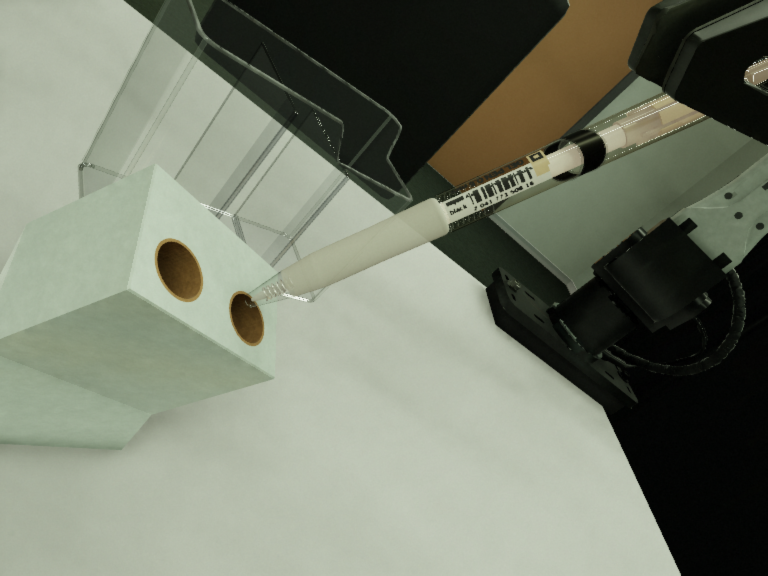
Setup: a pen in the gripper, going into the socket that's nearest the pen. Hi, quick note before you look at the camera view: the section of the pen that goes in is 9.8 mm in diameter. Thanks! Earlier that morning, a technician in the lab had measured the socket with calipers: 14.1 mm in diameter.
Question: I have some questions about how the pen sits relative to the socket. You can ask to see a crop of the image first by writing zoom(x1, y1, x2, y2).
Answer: zoom(200, 230, 370, 400)
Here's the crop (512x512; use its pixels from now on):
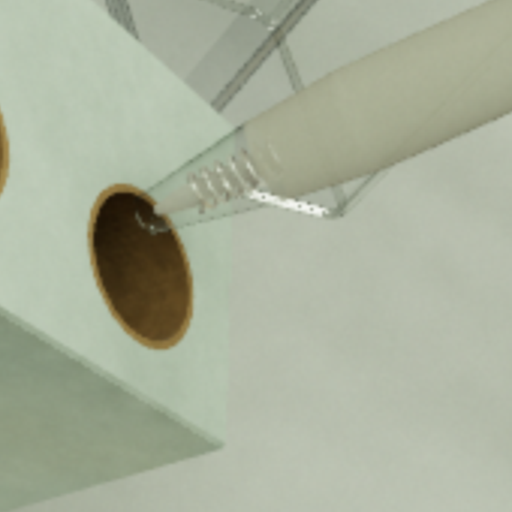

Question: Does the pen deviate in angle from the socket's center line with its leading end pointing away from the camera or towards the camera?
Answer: Towards

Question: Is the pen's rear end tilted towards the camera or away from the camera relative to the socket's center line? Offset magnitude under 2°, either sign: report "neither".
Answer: Away

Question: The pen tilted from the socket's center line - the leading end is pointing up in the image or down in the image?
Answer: Down

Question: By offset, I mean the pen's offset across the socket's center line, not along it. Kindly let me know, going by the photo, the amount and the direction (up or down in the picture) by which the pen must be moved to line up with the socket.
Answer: Down, 4.2 mm

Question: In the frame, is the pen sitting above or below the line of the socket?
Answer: Above

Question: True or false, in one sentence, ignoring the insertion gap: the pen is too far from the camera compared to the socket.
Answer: False, it is not too far from the camera.

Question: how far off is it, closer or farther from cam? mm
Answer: closer, 2.0 mm

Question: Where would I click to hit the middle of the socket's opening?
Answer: [143, 266]

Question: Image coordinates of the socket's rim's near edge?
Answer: [101, 281]

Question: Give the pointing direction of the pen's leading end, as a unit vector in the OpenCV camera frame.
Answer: [-0.91, 0.40, 0.06]

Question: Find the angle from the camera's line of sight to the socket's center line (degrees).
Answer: 58°

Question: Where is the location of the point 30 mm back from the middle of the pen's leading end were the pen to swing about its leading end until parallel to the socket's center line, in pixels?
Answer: [441, 112]

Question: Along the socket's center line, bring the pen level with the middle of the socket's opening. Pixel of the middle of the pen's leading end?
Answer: [116, 226]
